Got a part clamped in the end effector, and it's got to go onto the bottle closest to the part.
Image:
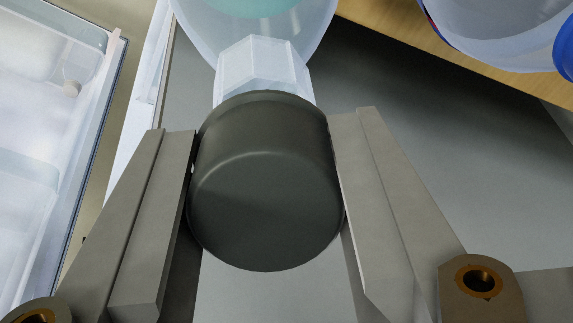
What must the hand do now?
Swing the part's back end 3° to the right and 12° further from the camera, pivoting on its leading end. Shift the part 4 mm further from the camera. Then slide it straight on.
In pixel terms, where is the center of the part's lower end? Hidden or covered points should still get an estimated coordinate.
x=267, y=157
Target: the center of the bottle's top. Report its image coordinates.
x=264, y=117
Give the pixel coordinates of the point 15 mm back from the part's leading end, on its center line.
x=266, y=189
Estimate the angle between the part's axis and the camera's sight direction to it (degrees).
30
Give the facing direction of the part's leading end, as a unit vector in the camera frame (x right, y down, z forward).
[-0.02, -0.51, 0.86]
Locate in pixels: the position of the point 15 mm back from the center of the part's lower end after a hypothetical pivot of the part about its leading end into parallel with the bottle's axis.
x=270, y=199
